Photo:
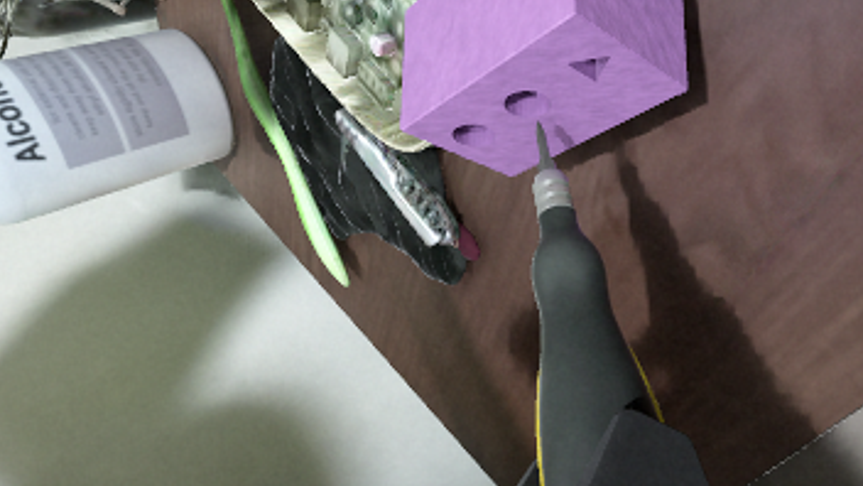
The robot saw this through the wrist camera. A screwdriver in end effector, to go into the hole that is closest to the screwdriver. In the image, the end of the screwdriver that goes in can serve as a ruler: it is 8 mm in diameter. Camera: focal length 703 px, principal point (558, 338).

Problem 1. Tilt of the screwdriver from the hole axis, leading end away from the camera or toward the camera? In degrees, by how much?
away, 10°
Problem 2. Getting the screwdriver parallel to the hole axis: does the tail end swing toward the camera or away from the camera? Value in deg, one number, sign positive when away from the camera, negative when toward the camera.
10
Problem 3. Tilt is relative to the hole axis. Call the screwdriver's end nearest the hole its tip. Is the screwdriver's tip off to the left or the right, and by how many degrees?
The left, 9°
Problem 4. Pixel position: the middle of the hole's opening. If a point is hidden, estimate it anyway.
(527, 104)
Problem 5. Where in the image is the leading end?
(538, 121)
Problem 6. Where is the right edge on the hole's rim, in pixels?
(551, 104)
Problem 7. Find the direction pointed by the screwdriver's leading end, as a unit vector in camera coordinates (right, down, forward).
[-0.17, -0.90, 0.39]
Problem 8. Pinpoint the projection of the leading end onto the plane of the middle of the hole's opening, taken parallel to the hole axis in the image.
(538, 102)
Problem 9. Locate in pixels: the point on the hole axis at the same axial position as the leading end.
(527, 123)
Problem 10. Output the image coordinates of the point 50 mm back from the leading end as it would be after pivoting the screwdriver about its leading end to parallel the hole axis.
(539, 342)
